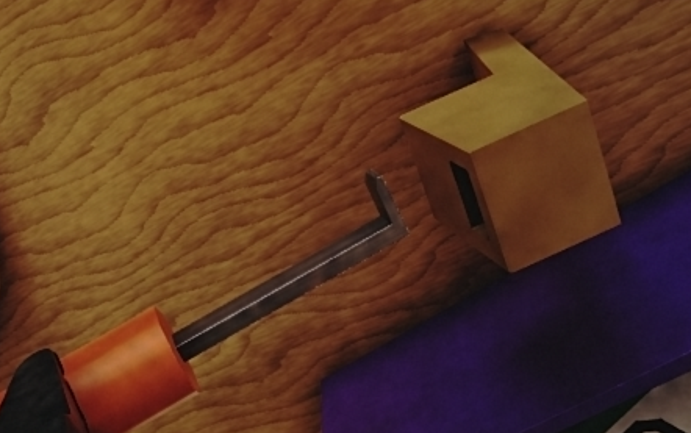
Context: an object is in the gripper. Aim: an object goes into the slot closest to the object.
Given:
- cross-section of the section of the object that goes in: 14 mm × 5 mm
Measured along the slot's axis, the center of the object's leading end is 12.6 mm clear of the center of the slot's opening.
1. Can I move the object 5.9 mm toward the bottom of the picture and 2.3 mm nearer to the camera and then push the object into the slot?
Not yet. Swing the object's tail end 5.3 degrees toward the top of the picture, pivoting on its leading end. Then make that move, and guide it straight in.
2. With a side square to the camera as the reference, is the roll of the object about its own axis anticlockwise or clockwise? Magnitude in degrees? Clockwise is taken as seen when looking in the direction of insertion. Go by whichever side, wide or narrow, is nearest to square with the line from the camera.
30.4 degrees clockwise
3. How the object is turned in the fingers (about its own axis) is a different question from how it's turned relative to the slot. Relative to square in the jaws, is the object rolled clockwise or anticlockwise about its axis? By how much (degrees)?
6.6 degrees anticlockwise
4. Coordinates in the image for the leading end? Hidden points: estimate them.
[391, 200]
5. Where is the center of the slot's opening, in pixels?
[469, 200]
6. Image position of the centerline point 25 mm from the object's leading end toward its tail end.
[279, 264]
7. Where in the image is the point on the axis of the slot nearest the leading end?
[409, 228]
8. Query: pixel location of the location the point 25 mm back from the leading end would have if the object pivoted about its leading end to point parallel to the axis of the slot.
[273, 253]
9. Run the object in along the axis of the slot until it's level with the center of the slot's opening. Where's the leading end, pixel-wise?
[450, 174]
